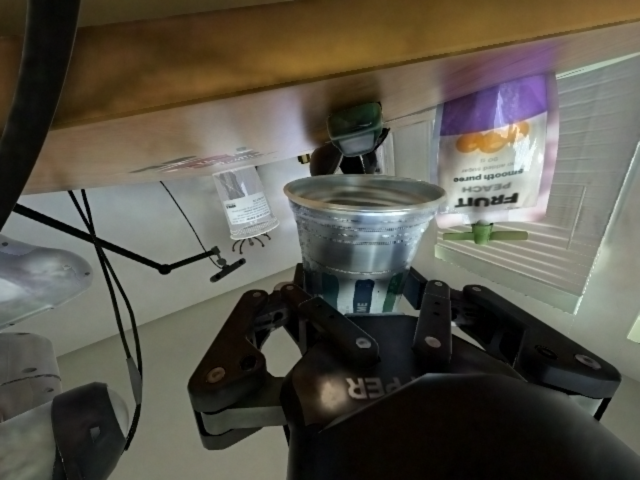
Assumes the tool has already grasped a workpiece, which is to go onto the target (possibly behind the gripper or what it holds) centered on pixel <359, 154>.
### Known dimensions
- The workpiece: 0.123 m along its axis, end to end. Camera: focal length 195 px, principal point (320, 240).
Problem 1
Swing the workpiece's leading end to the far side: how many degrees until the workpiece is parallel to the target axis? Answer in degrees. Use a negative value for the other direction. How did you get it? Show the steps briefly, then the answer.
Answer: Leading end at (360, 184)
50 mm back along its center line: (354, 252)
If it were straight, that would be at (369, 253)
The difference has a component of 0.9 px to the far side
At about 0.65 px/mm, that's 0.9 / 0.65 = 1.4 mm
Its back end leans asin(1.4 / 50) = 2° that way, so its leading end points to the near side
So: 2

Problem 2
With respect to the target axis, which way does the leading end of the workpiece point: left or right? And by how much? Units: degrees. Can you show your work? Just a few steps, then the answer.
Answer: Leading end at (360, 184)
50 mm back along its center line: (354, 252)
If it were straight, that would be at (369, 253)
The difference has a component of 15.4 px left
At about 1.38 px/mm, that's 15.4 / 1.38 = 11.2 mm
Its back end leans asin(11.2 / 50) = 13° that way, so its leading end points right
So: 13° right
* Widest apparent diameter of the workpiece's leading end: 165 px
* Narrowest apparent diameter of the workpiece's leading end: 33 px
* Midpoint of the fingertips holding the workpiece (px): (348, 268)
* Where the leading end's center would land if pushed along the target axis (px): (356, 155)
